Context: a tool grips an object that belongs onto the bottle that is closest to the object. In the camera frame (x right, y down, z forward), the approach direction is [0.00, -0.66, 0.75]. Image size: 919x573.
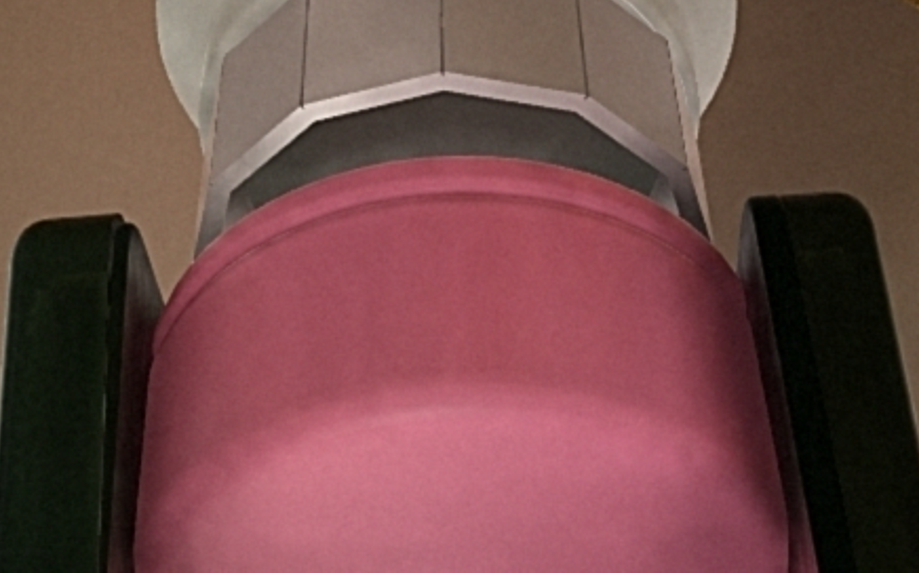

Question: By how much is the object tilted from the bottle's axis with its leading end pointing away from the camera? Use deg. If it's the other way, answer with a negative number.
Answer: 1
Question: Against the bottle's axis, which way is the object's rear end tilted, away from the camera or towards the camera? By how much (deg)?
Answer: Towards, 1°
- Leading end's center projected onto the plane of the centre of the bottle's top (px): (454, 328)
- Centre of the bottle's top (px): (452, 269)
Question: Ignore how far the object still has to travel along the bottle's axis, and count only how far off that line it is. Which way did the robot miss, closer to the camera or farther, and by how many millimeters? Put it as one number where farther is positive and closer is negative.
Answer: +5.8 mm
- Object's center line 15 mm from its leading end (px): (463, 563)
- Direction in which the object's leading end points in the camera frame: [-0.01, -0.64, 0.76]
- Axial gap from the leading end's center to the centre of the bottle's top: 3.4 mm
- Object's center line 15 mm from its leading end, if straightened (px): (460, 565)
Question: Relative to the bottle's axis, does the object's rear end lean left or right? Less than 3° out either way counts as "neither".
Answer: neither
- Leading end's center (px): (455, 368)
